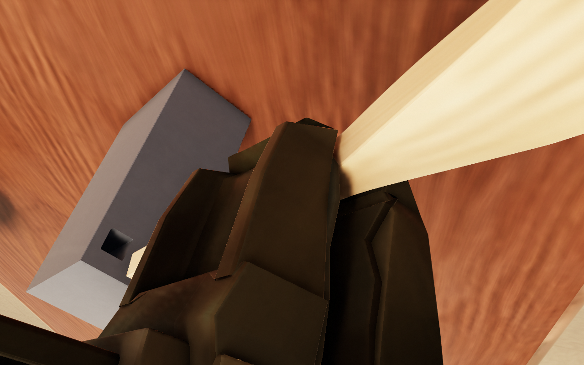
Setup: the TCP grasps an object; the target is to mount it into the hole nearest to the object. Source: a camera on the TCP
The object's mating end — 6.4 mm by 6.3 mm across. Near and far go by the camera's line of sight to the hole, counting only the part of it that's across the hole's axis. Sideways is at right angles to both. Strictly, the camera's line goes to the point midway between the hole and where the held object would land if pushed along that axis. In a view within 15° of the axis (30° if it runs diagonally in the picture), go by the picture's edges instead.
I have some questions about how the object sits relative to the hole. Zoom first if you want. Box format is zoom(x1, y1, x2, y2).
zoom(10, 185, 190, 365)
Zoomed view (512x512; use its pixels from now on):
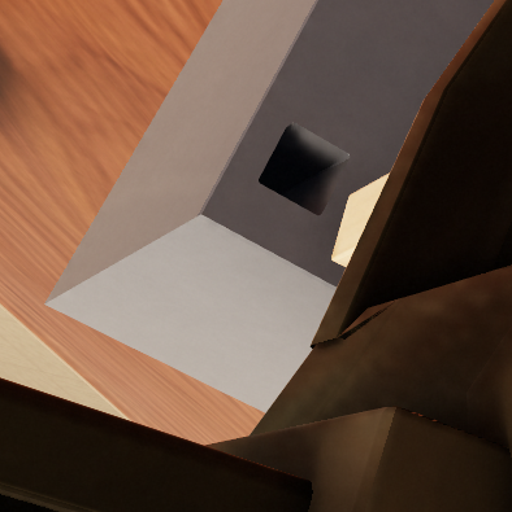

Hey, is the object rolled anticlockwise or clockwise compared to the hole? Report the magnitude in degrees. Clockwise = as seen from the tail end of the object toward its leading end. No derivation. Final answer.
anticlockwise, 9.1 degrees

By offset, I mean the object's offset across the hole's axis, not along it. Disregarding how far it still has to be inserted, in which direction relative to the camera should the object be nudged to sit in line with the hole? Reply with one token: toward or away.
away

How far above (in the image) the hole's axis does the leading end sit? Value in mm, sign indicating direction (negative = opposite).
-8.4

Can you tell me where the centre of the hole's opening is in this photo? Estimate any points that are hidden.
[305, 168]

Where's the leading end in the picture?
[373, 240]

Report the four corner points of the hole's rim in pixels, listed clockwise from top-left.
[290, 119], [351, 155], [320, 217], [257, 181]

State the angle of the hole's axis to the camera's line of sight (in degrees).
25.8 degrees

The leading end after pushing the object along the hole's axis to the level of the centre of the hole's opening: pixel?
[249, 295]

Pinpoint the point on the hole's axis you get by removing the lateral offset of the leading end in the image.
[430, 98]
